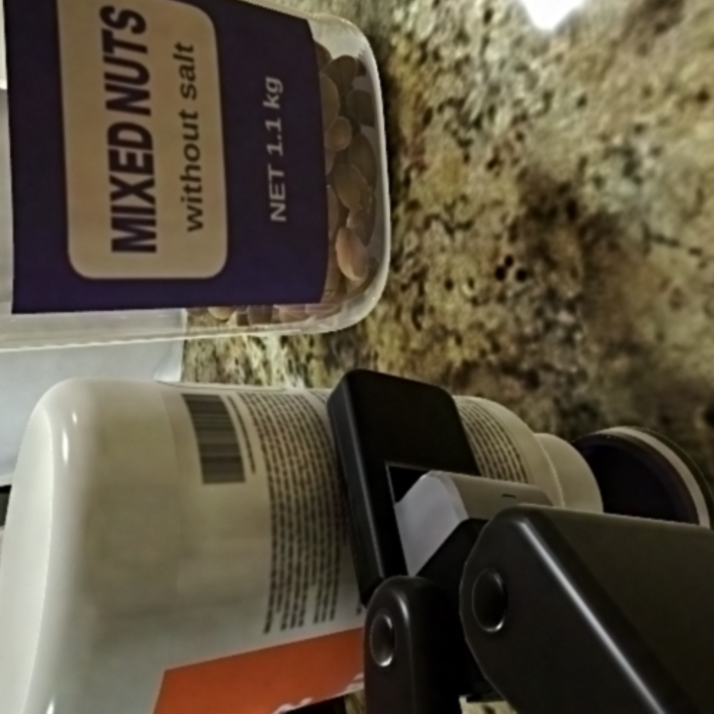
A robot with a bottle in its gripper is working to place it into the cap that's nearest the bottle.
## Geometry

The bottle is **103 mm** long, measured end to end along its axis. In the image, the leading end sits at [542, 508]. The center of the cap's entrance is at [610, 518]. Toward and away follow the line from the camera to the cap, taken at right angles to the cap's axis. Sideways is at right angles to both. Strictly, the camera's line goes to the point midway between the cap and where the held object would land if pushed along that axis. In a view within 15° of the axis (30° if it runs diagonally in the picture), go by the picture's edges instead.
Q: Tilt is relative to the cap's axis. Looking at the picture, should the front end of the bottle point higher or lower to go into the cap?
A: higher
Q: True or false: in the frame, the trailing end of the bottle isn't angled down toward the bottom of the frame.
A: True
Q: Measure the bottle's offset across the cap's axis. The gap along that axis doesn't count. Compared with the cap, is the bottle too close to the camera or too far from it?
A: Too far
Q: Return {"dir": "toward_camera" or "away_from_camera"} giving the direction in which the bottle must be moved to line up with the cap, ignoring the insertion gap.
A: {"dir": "toward_camera"}
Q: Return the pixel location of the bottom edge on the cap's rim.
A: [646, 595]
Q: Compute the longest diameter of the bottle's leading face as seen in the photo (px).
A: 157 px
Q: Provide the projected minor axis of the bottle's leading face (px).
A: 111 px
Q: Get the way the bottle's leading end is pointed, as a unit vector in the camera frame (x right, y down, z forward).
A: [0.77, 0.13, 0.62]
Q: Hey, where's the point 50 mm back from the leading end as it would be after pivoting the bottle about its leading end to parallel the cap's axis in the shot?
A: [365, 576]
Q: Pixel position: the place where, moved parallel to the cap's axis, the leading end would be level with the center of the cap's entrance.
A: [578, 494]
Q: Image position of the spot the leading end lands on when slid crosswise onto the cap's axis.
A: [575, 534]
